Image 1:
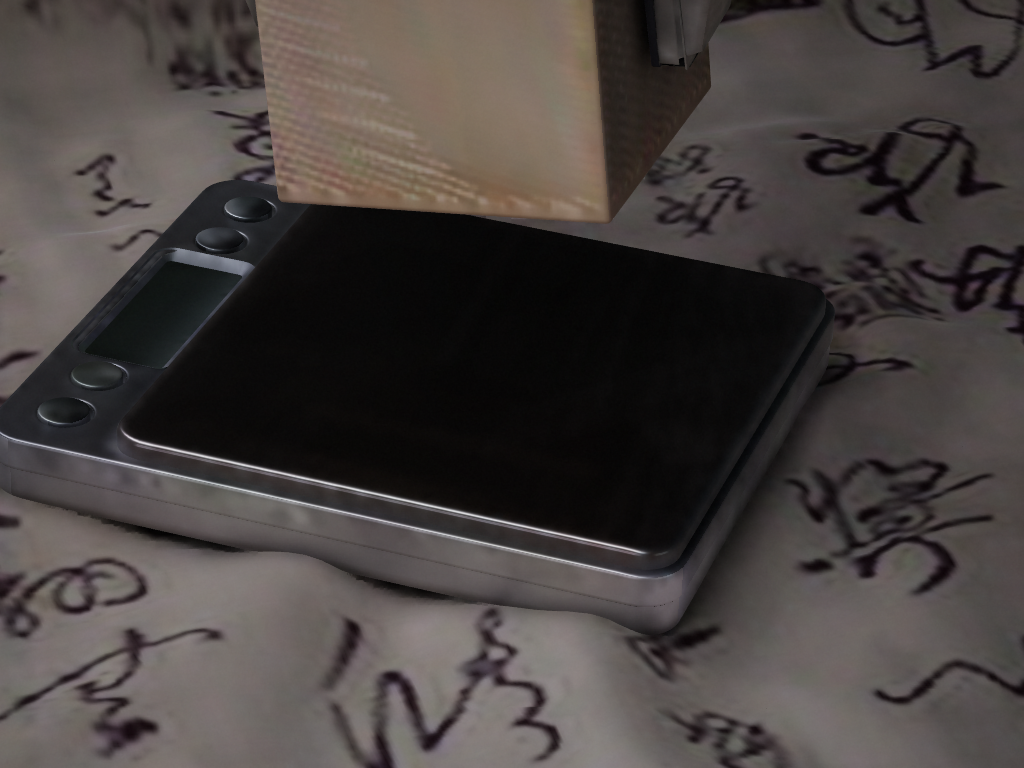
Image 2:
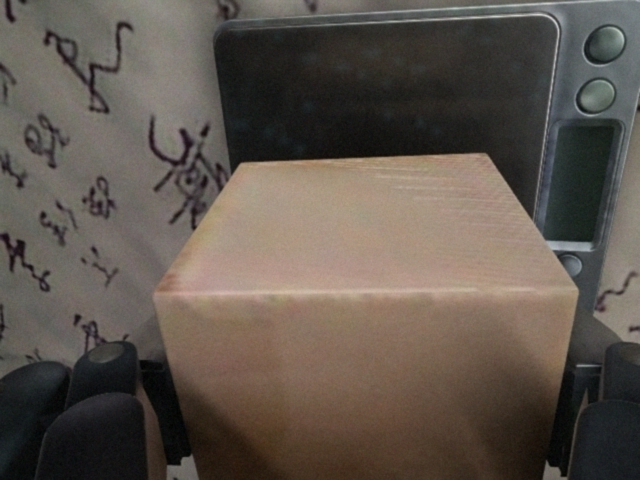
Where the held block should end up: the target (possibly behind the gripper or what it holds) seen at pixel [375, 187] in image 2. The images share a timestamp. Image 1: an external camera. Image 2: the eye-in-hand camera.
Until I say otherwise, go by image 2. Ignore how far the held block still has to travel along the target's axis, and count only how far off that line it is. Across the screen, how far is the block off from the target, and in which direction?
3.8 mm to the right

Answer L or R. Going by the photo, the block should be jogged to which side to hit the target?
L

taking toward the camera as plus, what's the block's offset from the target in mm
-6.5 mm

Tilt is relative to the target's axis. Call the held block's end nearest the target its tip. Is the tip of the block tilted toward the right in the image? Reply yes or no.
no

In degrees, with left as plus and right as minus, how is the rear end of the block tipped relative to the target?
-8°
